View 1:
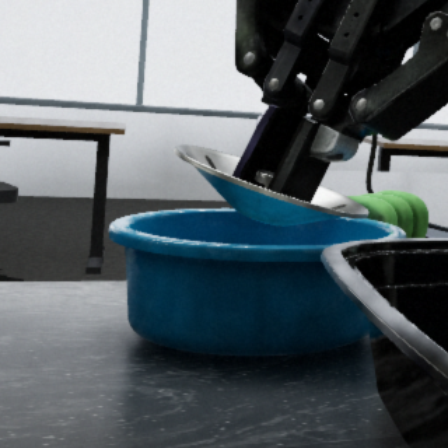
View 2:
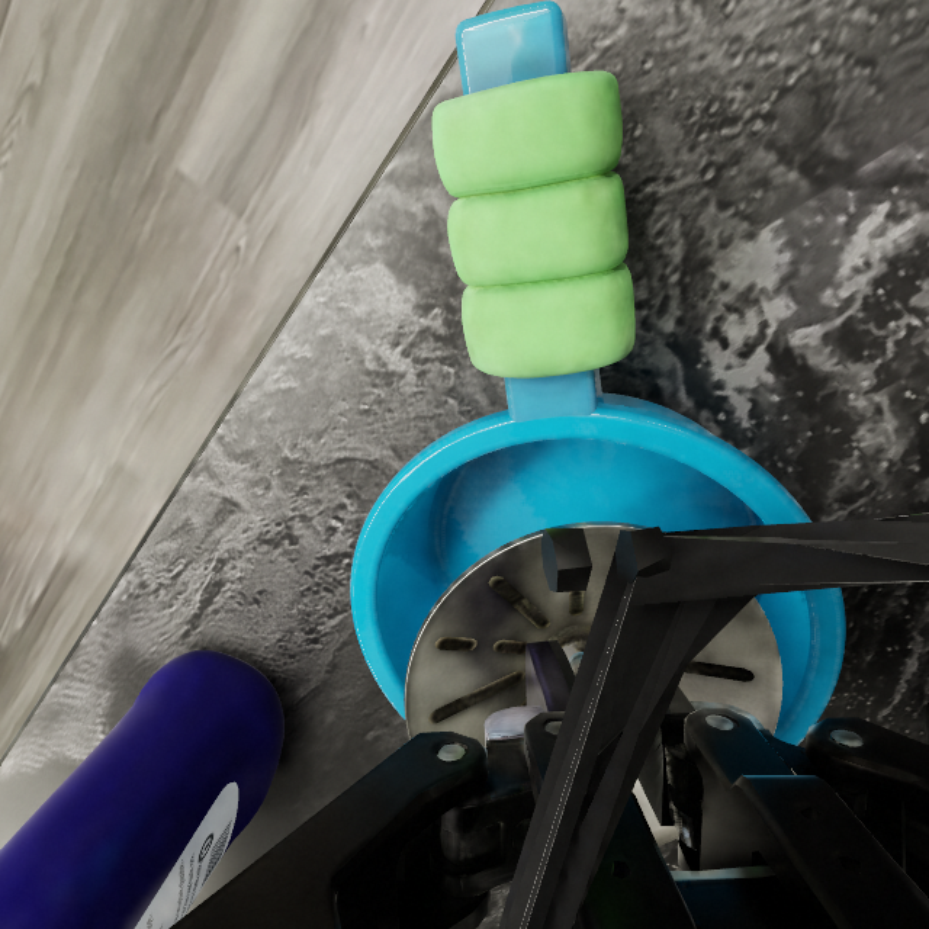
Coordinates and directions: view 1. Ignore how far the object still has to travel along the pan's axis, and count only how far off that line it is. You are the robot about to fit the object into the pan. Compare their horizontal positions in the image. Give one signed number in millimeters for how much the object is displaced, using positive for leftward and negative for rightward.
+2.4 mm
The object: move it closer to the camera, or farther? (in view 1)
Farther
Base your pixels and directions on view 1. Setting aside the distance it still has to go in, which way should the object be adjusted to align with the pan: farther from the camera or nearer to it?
Farther
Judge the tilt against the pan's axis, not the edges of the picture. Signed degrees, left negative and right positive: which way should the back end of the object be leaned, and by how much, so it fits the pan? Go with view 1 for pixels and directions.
-17°
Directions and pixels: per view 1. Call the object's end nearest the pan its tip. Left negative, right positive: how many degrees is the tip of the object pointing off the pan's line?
-17°
